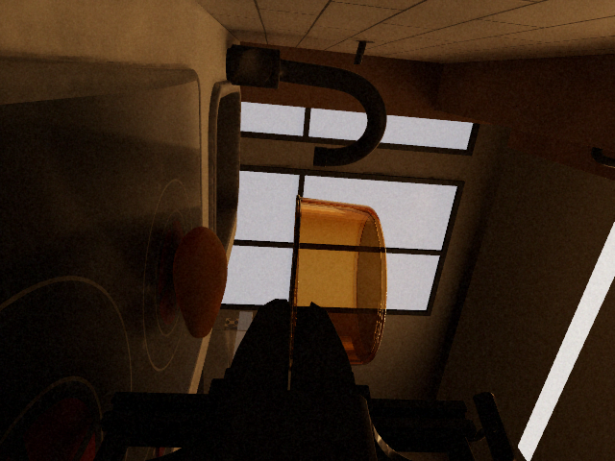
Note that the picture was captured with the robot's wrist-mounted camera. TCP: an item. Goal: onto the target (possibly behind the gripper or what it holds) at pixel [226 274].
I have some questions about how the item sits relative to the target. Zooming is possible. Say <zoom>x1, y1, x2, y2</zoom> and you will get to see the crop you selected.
<zoom>140, 160, 410, 430</zoom>
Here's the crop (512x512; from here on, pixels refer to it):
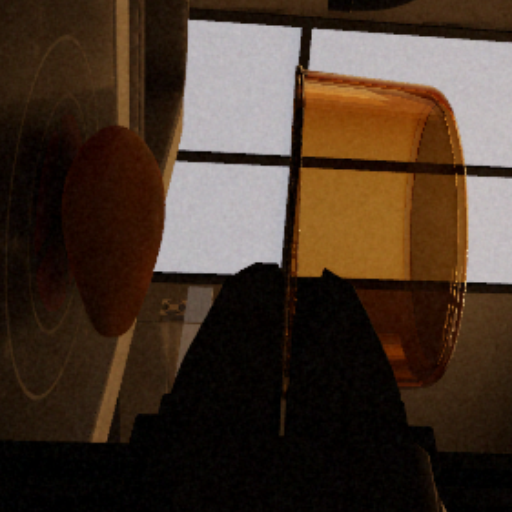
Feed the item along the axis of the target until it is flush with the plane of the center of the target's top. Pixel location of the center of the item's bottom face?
[162, 222]
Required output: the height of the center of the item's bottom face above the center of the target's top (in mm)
33 mm
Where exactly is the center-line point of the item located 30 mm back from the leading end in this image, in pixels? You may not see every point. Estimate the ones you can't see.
[402, 231]
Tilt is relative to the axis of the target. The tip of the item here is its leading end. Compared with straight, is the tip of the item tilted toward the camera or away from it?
The tip is tilted 4° away from the camera.
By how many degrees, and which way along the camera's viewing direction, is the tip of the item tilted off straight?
4° away from the camera
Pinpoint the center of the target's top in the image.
[163, 216]
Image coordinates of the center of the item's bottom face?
[288, 227]
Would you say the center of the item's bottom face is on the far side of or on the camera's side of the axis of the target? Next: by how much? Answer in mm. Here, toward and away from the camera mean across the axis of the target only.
Hard to tell from this view: probably between 7 mm to the camera's side and 14 mm to the far side. I'd look again from closer, or from another side.
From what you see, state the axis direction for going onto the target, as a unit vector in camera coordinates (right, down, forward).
[-0.99, -0.06, -0.11]
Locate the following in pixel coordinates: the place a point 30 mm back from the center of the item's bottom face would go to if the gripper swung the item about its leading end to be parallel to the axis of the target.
[400, 232]
